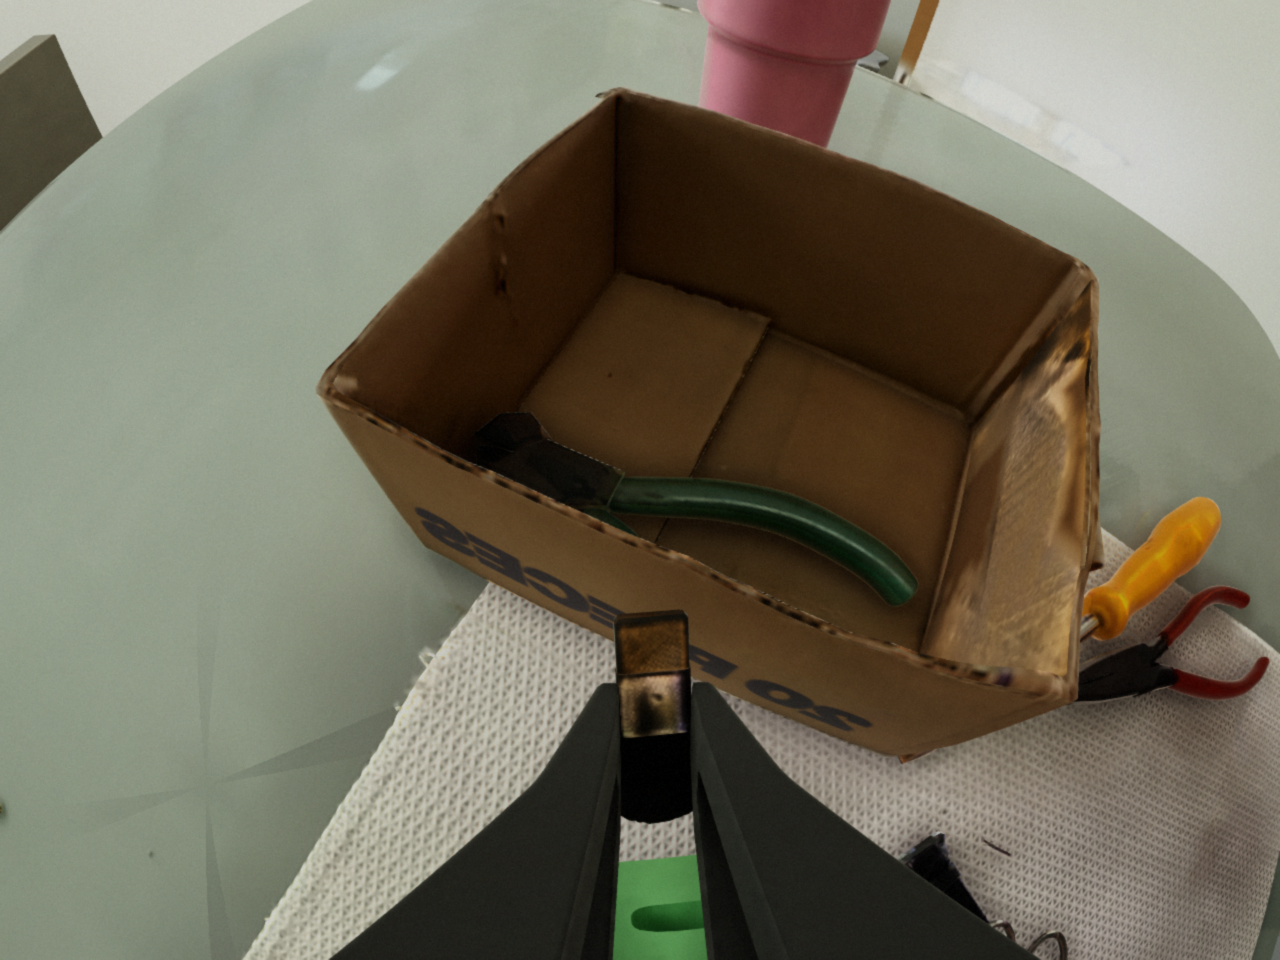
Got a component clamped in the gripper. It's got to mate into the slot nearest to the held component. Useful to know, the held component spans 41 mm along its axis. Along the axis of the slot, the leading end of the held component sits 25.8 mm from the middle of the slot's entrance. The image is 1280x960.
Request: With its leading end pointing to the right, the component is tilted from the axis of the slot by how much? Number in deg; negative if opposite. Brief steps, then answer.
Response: Leading end at x=659, y=817
30 mm back along its center line: x=653, y=675
If it were straight, that would be at x=657, y=674
The difference has a component of 4.6 px to the left
At about 6.07 px/mm, that's 4.6 / 6.07 = 0.8 mm
Its back end leans asin(0.8 / 30) = 2° that way, so its leading end points to the right
Answer: 2

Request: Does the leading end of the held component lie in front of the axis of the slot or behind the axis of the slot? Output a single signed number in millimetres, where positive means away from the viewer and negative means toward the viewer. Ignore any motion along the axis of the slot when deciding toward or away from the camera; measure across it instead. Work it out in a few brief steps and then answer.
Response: Leading end at x=659, y=817, slot at x=687, y=915
Gap along the axis ≈ 25.8 mm
Pushed straight in, it lands at x=659, y=911
Its miss has a component of 4.5 px away from the viewer
Scale that way ≈ 3.31 px/mm
Offset = 4.5 / 3.31 = 1.4 mm
Answer: 1.4

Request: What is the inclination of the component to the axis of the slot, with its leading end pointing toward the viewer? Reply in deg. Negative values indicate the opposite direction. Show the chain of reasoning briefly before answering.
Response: If it were straight, the component would be seen about 52° from end-on
It's seen about 52° from end-on
Its back end leans 52 - 52 = 0°
Answer: 0
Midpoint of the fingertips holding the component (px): x=655, y=709
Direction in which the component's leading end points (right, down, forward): [0.04, 0.99, 0.14]
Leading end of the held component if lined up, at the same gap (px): x=690, y=821
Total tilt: 2°
